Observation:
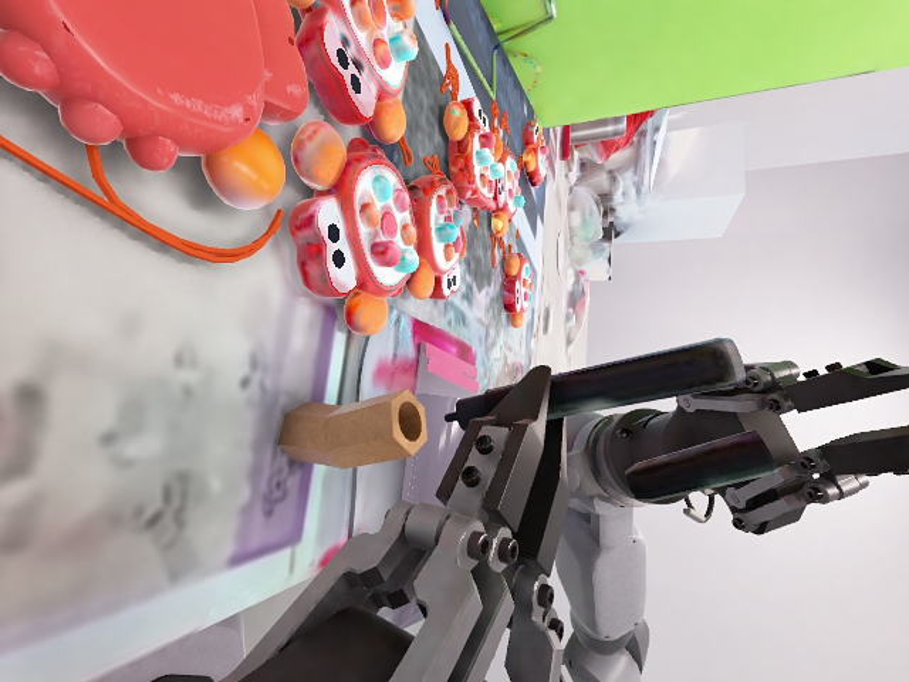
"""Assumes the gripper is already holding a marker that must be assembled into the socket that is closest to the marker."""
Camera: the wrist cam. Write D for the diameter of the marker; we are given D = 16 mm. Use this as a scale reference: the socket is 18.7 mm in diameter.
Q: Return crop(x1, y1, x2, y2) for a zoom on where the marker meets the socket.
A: crop(340, 310, 620, 590)
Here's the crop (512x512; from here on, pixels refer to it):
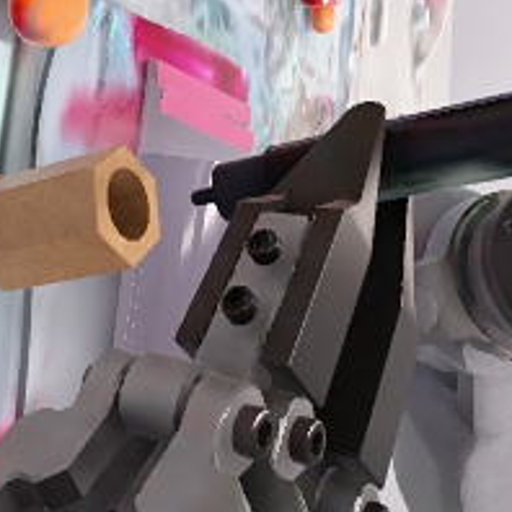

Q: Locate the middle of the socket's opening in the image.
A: (129, 203)

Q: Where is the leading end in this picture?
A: (191, 199)

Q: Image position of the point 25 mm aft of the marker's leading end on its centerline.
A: (294, 178)

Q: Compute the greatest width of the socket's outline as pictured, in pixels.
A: 75 px

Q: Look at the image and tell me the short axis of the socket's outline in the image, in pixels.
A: 41 px

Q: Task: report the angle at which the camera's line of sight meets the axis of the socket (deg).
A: 57 degrees

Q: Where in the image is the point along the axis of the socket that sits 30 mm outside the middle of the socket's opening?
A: (234, 179)

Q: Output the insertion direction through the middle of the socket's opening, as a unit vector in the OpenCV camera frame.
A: [-0.87, 0.27, 0.41]

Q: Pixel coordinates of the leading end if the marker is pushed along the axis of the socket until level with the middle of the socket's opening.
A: (106, 218)

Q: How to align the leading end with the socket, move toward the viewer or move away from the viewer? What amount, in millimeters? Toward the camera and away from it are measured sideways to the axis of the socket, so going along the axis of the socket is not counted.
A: away, 10.7 mm

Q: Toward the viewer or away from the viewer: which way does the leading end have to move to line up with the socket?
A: away
